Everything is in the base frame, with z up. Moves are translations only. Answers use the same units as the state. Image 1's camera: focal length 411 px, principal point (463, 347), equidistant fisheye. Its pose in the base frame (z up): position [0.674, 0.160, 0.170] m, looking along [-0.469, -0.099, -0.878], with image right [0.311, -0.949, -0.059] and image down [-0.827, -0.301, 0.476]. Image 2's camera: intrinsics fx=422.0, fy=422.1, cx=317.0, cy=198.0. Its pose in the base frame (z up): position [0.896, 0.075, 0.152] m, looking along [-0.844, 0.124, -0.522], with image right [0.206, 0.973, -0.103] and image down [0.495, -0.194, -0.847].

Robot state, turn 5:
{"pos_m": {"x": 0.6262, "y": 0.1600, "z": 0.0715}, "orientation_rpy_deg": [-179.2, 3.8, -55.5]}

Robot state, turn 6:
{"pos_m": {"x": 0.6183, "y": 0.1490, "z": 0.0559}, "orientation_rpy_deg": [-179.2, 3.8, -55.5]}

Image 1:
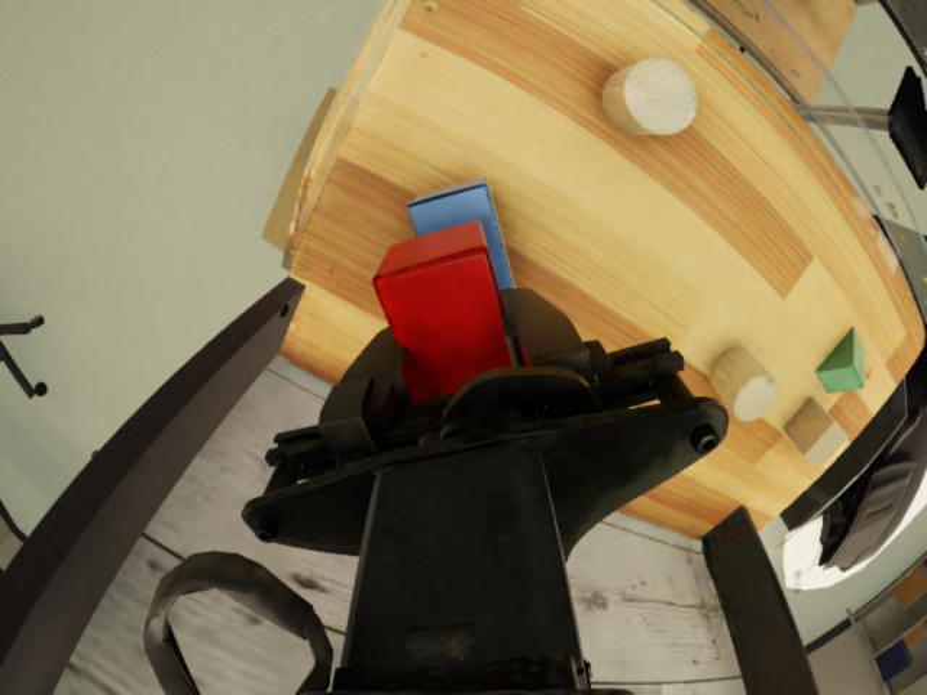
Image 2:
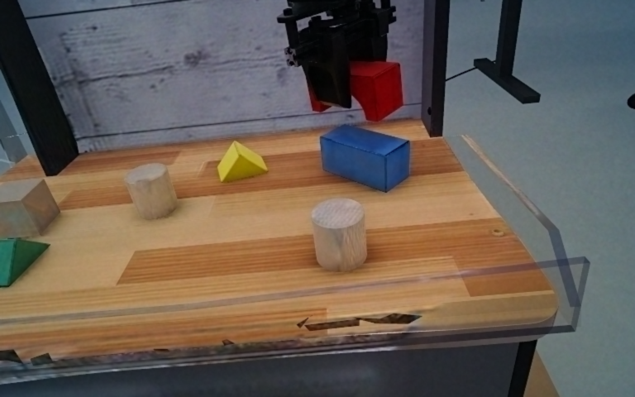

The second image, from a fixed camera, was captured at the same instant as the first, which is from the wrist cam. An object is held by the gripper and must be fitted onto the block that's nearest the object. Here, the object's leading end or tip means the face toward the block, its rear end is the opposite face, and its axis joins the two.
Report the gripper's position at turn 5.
{"x": 0.6262, "y": 0.1600, "z": 0.0715}
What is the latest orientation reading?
[-179.2, 3.8, -55.5]
